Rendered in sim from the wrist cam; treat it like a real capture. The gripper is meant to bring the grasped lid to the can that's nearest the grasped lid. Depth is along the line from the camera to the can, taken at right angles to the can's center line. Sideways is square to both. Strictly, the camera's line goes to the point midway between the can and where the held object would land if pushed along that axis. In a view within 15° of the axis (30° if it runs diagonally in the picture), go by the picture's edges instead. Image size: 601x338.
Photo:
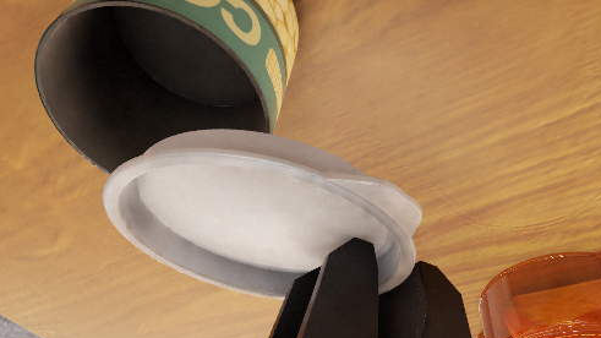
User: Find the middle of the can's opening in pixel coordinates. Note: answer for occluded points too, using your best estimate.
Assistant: (155, 115)

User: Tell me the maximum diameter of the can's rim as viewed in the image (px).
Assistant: 243

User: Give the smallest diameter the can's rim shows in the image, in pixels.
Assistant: 167

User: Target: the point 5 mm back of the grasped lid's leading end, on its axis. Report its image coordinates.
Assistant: (263, 232)

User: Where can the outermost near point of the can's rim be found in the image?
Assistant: (182, 20)

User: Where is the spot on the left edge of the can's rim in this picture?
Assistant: (39, 66)

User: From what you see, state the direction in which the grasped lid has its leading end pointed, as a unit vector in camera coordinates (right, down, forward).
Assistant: [0.15, -0.87, 0.47]

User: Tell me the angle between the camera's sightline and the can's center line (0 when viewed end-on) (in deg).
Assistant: 43

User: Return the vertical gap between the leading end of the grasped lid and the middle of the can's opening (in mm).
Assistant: 34.9

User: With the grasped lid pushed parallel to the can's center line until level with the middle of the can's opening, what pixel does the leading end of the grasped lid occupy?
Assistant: (291, 120)

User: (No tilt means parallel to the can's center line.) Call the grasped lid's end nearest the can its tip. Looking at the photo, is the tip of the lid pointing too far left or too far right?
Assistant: It's pointing too far left.

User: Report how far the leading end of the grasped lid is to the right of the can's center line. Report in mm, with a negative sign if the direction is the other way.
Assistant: 33.9

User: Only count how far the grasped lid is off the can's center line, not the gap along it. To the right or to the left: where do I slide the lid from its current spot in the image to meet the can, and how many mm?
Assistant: To the left, 33.9 mm

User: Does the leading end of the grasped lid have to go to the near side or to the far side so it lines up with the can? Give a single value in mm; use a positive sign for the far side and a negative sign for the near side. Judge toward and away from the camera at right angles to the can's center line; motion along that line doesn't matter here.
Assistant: 17.8

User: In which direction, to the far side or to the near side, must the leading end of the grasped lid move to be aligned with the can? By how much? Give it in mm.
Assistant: 17.8 mm to the far side

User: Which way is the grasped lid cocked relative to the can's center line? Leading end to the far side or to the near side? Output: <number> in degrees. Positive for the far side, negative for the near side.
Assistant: -14

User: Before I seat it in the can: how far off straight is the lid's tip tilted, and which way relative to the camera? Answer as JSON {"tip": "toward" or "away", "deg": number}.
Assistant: {"tip": "toward", "deg": 14}
